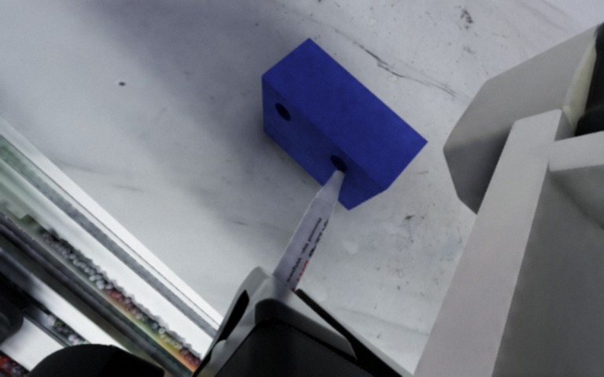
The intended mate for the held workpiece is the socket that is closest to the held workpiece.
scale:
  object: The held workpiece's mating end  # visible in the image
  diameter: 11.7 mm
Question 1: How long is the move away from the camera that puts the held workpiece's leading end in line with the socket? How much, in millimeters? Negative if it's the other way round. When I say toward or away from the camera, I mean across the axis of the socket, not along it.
1
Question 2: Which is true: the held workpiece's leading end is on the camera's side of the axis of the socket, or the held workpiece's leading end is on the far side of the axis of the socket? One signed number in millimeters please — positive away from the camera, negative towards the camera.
-1
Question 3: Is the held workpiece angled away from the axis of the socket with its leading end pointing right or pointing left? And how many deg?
Left, 14°
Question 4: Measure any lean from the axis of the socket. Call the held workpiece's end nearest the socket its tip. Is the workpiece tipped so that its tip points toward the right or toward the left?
Its tip points toward the left.
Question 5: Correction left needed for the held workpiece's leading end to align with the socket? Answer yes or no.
Yes
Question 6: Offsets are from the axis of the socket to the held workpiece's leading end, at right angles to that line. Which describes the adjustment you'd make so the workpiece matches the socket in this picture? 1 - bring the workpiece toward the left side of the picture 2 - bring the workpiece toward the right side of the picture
1
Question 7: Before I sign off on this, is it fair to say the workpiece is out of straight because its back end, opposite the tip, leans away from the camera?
No
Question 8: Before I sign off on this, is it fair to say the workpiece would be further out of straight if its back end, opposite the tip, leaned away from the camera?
No
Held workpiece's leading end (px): (343, 166)
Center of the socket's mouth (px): (338, 163)
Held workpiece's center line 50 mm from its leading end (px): (304, 242)
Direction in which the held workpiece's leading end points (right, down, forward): [0.46, -0.79, 0.41]
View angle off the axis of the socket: 65°
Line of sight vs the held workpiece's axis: 57°
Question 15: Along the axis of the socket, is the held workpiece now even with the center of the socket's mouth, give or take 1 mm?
Yes
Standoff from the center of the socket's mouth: 0 mm
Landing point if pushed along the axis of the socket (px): (343, 166)
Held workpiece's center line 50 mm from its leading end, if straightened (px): (283, 229)
